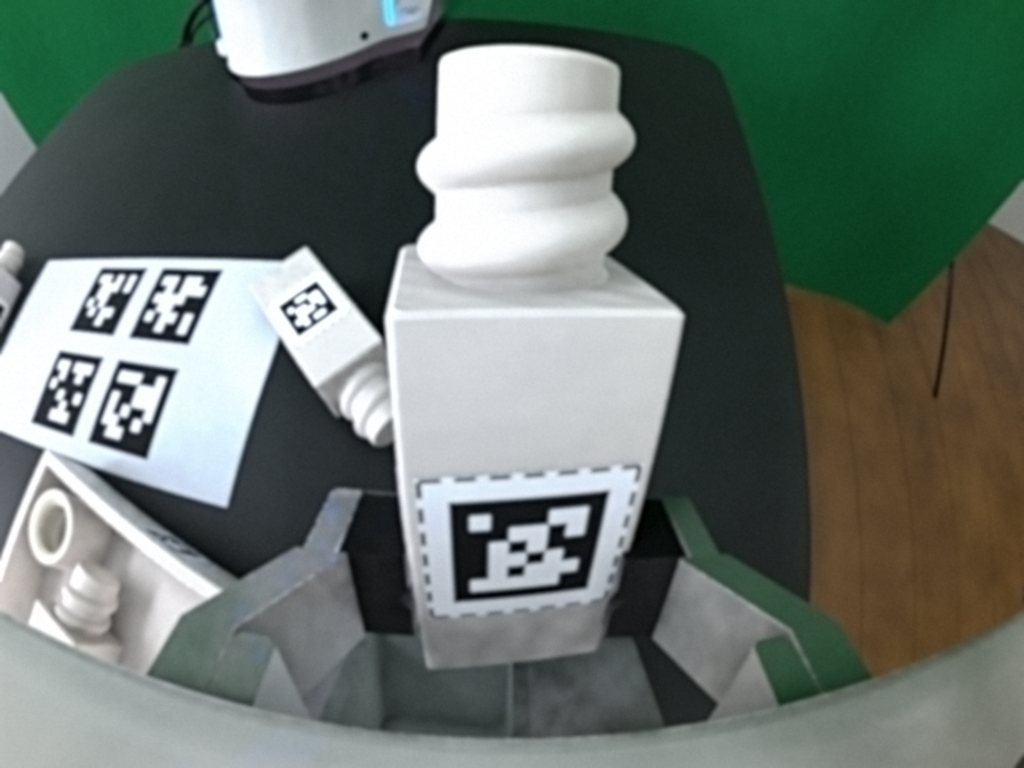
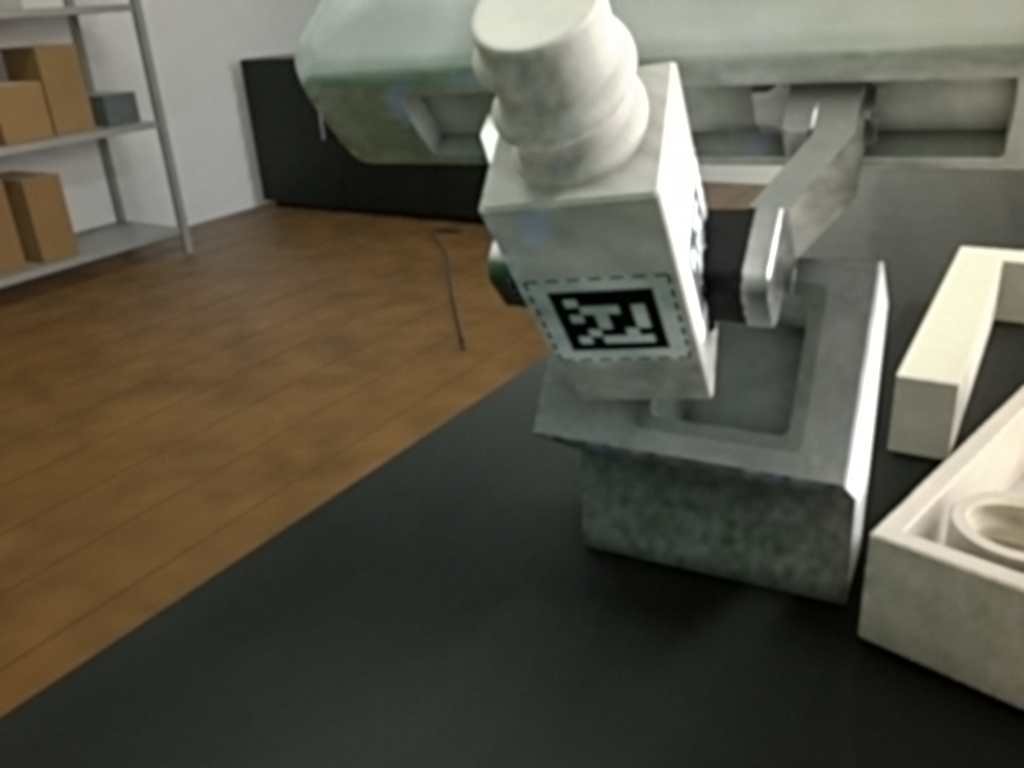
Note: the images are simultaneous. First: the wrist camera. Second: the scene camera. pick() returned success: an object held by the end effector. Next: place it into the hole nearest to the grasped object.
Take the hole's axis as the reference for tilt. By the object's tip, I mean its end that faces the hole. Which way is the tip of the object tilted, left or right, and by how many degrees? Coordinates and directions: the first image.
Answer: Right, 2 degrees

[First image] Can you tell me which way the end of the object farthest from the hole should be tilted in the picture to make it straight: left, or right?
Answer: Right

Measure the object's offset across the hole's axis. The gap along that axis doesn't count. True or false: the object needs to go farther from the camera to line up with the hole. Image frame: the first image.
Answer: False

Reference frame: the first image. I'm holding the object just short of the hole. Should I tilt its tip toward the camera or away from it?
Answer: Toward the camera.

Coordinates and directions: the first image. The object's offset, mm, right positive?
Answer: 13.5 mm

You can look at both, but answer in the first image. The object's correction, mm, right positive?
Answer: -13.5 mm

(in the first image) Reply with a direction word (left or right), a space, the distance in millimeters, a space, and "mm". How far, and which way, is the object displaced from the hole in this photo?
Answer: right 13.5 mm

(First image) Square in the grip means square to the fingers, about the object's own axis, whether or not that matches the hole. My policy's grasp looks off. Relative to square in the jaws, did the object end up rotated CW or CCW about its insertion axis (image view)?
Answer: CCW

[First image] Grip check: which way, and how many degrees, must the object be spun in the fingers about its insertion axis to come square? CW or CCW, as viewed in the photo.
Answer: CW 8°

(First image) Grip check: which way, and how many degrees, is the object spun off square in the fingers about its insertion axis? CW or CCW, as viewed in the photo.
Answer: CCW 8°

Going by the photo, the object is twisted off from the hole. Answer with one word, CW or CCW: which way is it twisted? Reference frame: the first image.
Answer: CCW

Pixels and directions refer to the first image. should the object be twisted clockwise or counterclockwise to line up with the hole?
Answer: clockwise

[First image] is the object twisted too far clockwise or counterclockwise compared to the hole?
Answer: counterclockwise
